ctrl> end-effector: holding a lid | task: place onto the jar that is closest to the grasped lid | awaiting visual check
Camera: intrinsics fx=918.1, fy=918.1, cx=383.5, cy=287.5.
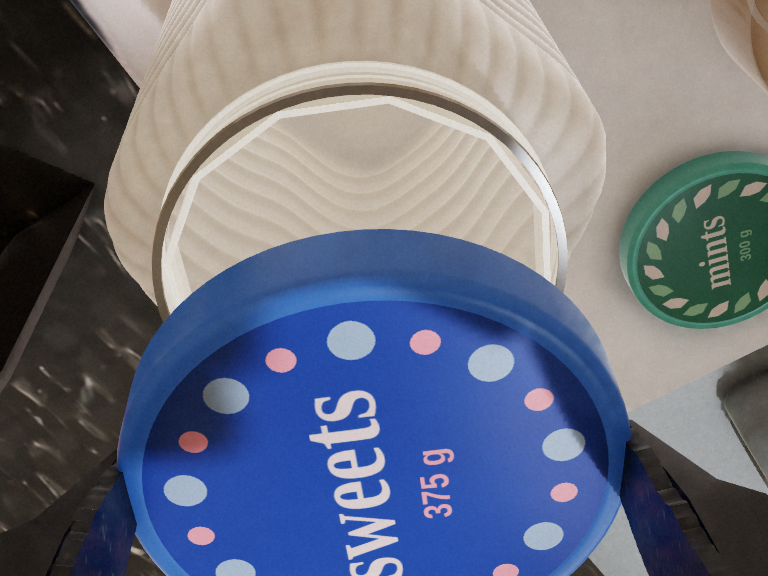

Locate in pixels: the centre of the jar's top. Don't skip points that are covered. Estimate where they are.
[362, 283]
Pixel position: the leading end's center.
[374, 439]
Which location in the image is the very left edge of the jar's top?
[153, 298]
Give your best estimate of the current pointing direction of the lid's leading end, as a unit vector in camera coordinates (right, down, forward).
[-0.05, -0.55, 0.83]
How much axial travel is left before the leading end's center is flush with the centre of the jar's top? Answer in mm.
34.7 mm
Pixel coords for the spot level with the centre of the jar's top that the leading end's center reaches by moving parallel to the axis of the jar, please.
[366, 328]
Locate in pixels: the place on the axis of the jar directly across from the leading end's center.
[370, 390]
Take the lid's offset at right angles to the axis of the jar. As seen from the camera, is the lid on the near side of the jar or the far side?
far
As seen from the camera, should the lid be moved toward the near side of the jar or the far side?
near
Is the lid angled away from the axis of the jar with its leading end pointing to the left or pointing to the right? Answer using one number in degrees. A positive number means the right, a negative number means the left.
0.7
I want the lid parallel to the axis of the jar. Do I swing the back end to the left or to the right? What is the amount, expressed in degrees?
0.7° right
